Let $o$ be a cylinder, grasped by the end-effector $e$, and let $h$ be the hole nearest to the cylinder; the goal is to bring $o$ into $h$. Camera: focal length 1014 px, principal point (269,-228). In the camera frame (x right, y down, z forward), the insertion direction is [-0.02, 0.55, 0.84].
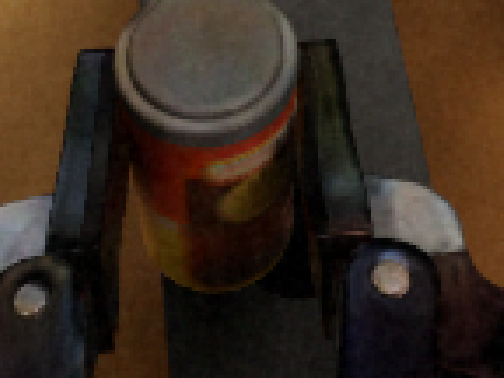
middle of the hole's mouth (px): (299,215)
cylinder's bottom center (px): (218,217)
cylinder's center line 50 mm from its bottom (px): (206,48)
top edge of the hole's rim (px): (297,137)
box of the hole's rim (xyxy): [223, 138, 374, 298]
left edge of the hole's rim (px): (223,214)

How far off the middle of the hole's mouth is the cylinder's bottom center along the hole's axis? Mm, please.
Unclear when looking along the axis: roughly 0 to 20 mm. A look from the side would settle it.
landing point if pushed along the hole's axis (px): (218,223)
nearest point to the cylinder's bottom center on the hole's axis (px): (300,209)
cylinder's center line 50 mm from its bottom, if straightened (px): (210,152)

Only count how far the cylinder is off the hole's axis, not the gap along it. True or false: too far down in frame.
True

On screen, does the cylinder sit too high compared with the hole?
No

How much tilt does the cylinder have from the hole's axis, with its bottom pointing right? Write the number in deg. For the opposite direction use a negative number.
1.2

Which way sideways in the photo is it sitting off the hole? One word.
left

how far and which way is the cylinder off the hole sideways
15 mm left

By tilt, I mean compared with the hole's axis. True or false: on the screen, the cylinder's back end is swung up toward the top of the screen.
True

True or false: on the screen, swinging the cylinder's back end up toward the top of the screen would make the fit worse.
True
